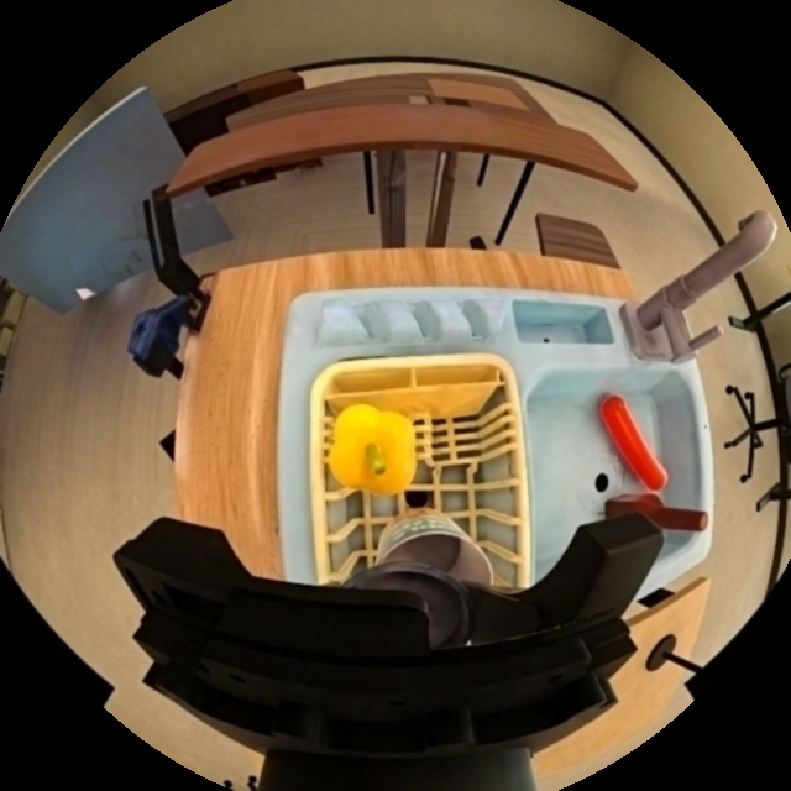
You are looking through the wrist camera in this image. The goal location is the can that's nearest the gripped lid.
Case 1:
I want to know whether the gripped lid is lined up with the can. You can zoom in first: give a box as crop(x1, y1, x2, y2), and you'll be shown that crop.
crop(290, 400, 610, 720)
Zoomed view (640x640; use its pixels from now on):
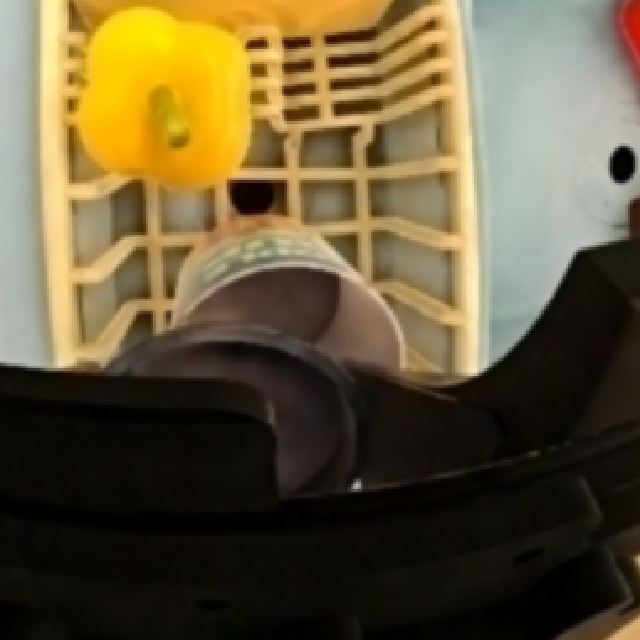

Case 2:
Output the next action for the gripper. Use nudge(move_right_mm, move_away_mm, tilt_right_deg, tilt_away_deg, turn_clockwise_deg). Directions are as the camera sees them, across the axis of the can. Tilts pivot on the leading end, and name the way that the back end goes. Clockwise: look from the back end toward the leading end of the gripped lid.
nudge(17.7, -6.2, 1, -5, 0)
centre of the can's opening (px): [286, 375]
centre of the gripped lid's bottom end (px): [220, 426]
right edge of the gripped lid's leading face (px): [344, 404]
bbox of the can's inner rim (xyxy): [165, 266, 401, 469]
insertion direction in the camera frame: [0.00, 0.23, 0.97]
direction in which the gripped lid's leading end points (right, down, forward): [0.00, 0.14, 0.99]
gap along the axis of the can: 0.0104 m
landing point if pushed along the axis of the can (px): [219, 407]
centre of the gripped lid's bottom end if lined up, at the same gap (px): [291, 392]
